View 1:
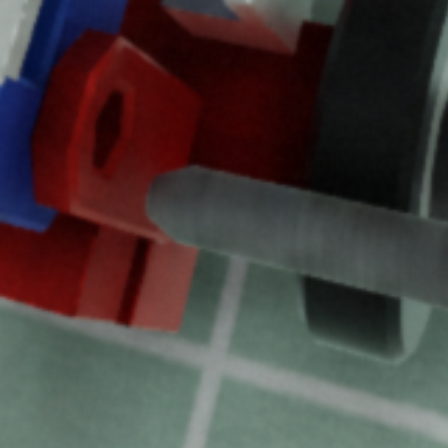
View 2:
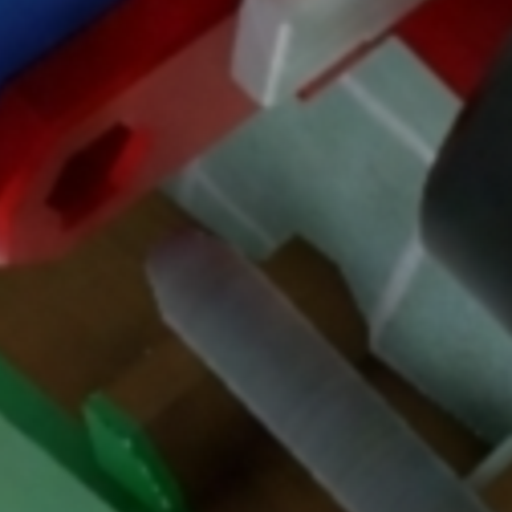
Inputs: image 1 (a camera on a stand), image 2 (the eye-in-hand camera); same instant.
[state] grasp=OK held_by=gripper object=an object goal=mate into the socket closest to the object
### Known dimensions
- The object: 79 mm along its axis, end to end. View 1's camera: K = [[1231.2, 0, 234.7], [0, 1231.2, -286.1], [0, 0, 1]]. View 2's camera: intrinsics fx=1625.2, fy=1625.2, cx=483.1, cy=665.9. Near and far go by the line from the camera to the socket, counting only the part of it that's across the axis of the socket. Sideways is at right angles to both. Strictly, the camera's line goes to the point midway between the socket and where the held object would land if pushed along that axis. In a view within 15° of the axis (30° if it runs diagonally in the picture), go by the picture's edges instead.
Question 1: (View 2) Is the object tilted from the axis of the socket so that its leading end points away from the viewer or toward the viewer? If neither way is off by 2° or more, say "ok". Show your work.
If it were straight, the object would be seen about 72° from end-on
It's seen about 71° from end-on
Its tail end leans 72 - 71 = 1° toward the viewer, so its leading end points away from the viewer
So: ok
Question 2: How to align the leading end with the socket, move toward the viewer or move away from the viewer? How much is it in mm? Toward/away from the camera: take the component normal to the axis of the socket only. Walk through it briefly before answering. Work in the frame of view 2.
View 2: leading end at (165, 245), socket at (95, 175)
View 1: leading end at (152, 196), socket at (114, 129)
Let g be the gap along the axis, d the offset away from view 2's camera, and s the offset downward in view 2
s ≈ 0.0 mm
In view 2 it looks 7.3 mm out along the axis: 0.93 g + 0.36 d = 7.3
In view 1 it looks 5.8 mm across the axis (down is positive): 0.95 d + 0.33 s = 5.8
Solving: g = 5.5 mm, d = 6.1 mm
So: Toward, 6.1 mm
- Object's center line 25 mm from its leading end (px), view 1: (374, 248)
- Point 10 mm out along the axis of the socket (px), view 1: (197, 148)
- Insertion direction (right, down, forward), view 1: [-0.94, -0.11, 0.32]
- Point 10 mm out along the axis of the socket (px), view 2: (189, 268)
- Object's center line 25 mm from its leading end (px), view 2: (382, 472)
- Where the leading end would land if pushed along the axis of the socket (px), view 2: (115, 196)
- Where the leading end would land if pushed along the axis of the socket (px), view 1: (107, 184)
